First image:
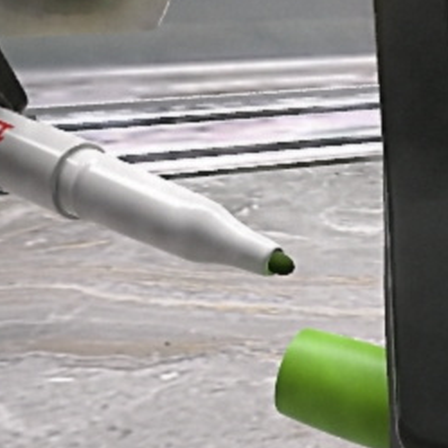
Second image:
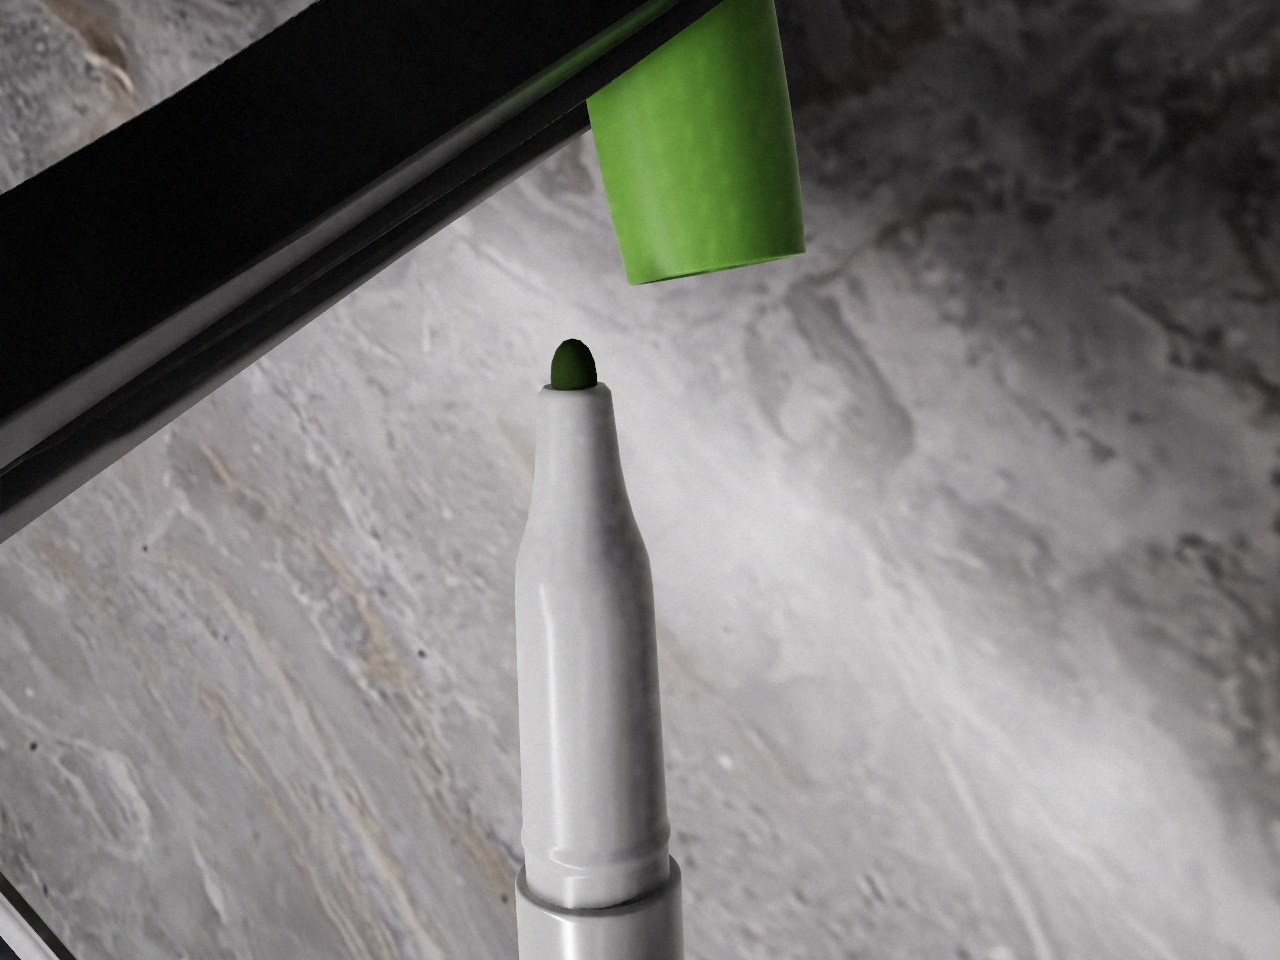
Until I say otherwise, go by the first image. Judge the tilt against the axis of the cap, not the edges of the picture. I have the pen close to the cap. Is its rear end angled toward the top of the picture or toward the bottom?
Top
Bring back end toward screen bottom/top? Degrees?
Toward screen bottom, 5°
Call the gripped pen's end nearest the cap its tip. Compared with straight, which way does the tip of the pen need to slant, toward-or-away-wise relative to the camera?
Away from the camera
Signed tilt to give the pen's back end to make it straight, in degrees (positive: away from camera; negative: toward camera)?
-9°
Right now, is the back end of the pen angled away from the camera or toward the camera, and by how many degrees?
Away from the camera, 9 degrees
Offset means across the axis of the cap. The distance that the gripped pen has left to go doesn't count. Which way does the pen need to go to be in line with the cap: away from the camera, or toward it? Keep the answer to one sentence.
It needs to go away from the camera.
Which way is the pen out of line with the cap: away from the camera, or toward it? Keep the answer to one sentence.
It is out of line toward the camera.
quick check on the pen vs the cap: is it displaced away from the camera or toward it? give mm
toward the camera, 4.2 mm
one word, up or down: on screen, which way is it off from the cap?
up
